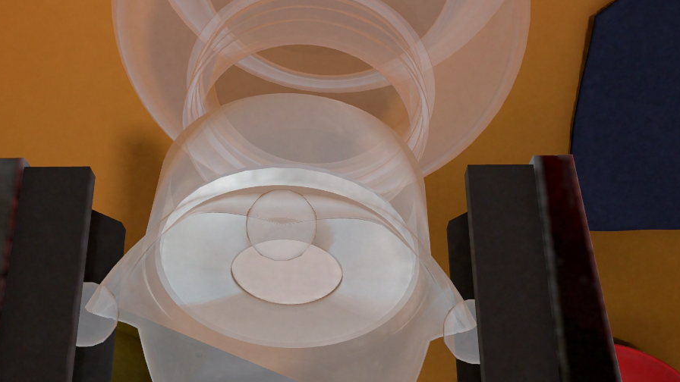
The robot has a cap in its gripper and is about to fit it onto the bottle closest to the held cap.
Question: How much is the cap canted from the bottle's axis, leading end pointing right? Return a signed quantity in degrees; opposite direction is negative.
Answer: -2

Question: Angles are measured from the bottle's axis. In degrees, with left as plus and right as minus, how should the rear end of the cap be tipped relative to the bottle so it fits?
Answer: +2°

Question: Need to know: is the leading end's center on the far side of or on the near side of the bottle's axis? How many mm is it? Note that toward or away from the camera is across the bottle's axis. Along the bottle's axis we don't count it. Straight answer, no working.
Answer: 3.8 mm to the far side

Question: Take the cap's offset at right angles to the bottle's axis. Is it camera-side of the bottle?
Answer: No.

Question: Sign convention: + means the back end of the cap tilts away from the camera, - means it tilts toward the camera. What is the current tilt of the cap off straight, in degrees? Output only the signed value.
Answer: +5
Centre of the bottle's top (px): (302, 140)
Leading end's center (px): (292, 196)
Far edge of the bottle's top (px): (290, 229)
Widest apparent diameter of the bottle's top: 242 px
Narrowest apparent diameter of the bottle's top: 194 px
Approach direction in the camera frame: [0.06, -0.61, 0.79]
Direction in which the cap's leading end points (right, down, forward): [0.03, -0.67, 0.74]
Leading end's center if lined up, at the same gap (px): (297, 177)
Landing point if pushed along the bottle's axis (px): (297, 159)
